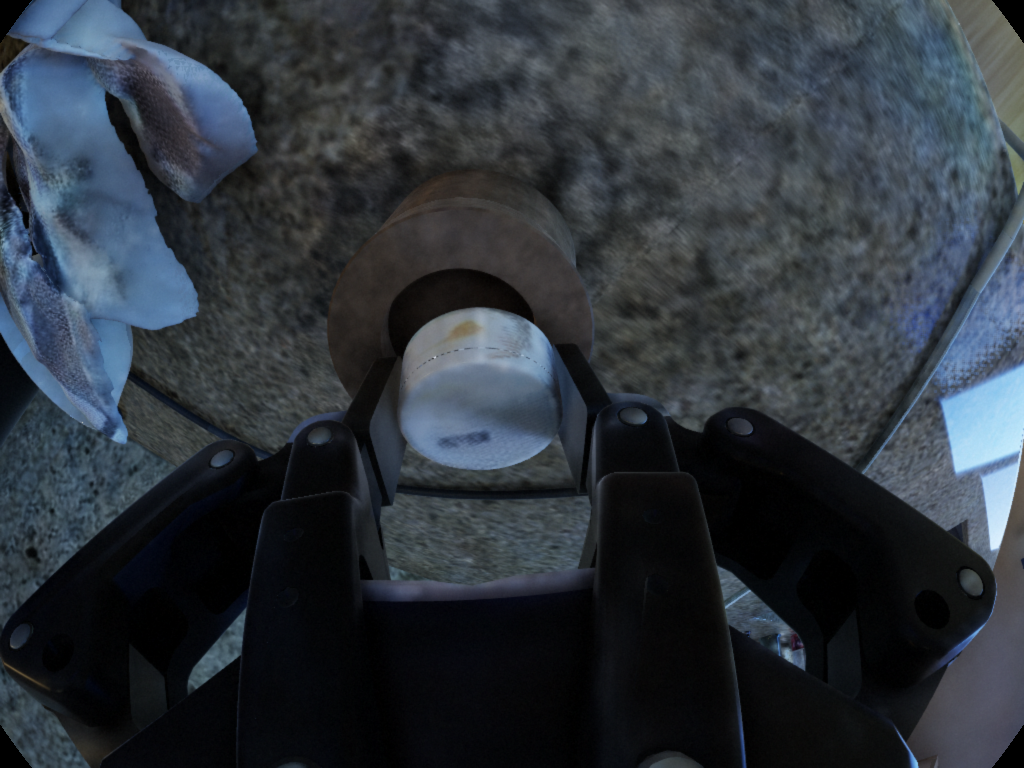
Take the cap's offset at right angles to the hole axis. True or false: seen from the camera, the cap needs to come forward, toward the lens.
True
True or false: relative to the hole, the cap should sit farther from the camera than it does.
False
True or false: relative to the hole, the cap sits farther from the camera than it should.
True
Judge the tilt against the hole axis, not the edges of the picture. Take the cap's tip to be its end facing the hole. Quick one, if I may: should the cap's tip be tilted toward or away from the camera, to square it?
Away
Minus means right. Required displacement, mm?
5.4 mm
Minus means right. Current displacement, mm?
-5.4 mm
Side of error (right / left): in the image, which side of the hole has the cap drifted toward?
Right
